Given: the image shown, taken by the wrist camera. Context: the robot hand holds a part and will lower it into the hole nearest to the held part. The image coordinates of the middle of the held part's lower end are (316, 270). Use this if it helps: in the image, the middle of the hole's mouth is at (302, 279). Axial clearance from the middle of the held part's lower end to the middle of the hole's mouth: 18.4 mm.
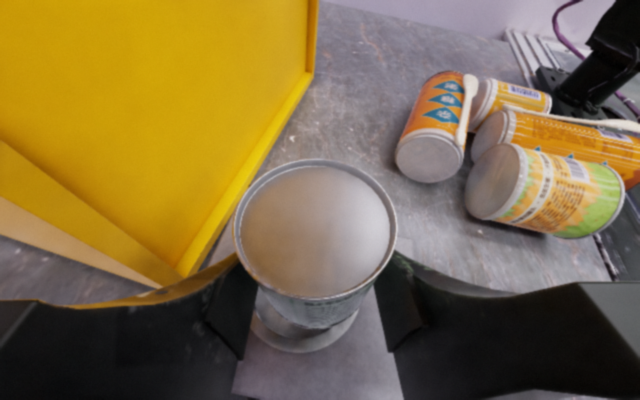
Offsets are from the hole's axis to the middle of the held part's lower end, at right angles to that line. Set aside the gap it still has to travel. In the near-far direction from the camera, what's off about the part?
It's too far from the camera.

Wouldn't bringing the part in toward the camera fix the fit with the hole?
Yes

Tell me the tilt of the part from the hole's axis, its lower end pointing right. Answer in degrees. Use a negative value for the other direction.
6

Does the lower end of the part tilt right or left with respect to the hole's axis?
right

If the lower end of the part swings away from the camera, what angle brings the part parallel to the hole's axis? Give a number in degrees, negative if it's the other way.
1
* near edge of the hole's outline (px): (289, 337)
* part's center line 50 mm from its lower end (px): (315, 232)
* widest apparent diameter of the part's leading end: 105 px
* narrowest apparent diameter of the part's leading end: 103 px
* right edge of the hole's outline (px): (352, 290)
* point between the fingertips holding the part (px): (316, 237)
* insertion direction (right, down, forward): [-0.10, 0.56, 0.82]
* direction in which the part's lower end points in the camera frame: [-0.01, 0.60, 0.80]
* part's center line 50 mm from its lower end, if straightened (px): (325, 236)
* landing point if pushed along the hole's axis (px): (314, 278)
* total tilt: 6°
